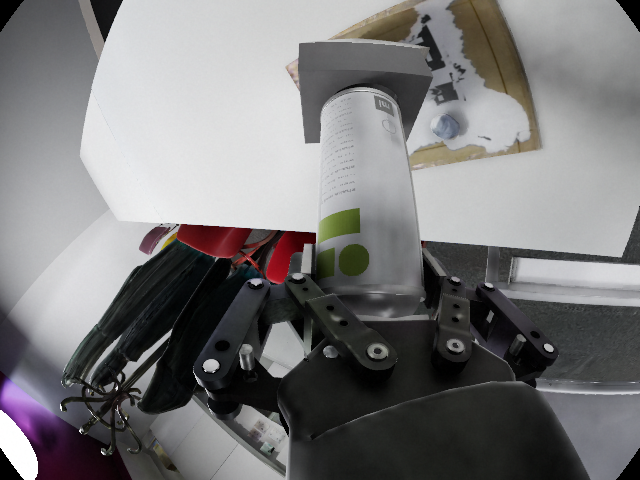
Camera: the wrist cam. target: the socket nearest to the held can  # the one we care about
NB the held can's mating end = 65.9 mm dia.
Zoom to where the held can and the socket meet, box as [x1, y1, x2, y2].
[200, 10, 550, 360]
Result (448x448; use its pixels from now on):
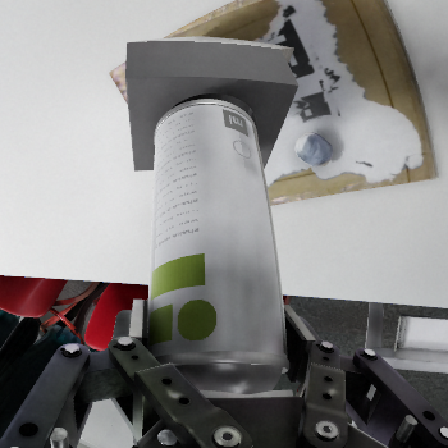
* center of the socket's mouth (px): (209, 130)
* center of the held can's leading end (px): (205, 139)
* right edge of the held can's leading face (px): (257, 134)
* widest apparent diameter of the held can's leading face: 103 px
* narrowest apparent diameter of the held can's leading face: 73 px
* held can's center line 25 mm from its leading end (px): (208, 167)
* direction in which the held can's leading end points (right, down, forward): [0.04, -0.94, 0.35]
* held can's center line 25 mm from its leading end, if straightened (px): (210, 168)
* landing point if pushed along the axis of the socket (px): (203, 122)
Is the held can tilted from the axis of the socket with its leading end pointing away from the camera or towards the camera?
away
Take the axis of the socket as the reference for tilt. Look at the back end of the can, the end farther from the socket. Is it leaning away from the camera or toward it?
Toward it
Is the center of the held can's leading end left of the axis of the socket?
yes
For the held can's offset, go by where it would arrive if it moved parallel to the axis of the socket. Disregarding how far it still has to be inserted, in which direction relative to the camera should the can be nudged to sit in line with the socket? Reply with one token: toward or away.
away
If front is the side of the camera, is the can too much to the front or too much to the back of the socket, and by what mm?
Too much to the front, 8 mm.
